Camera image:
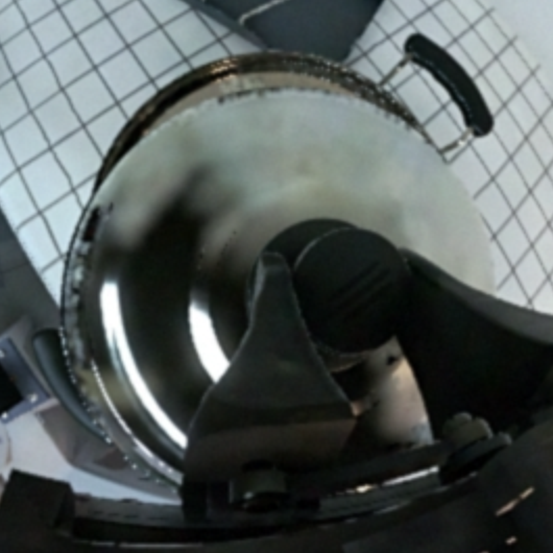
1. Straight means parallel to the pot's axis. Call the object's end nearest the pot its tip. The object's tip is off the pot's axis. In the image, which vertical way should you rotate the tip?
Up
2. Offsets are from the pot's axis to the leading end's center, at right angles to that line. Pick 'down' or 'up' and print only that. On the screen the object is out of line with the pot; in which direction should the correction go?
up
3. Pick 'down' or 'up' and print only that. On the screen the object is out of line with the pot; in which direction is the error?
down
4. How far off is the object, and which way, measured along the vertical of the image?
31.3 mm toward the bottom
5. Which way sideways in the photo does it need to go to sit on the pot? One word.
right
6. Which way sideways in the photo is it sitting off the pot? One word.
left
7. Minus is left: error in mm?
-2.4 mm
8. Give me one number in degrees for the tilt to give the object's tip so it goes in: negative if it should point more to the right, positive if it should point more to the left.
-2°
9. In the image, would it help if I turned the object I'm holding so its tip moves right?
Yes
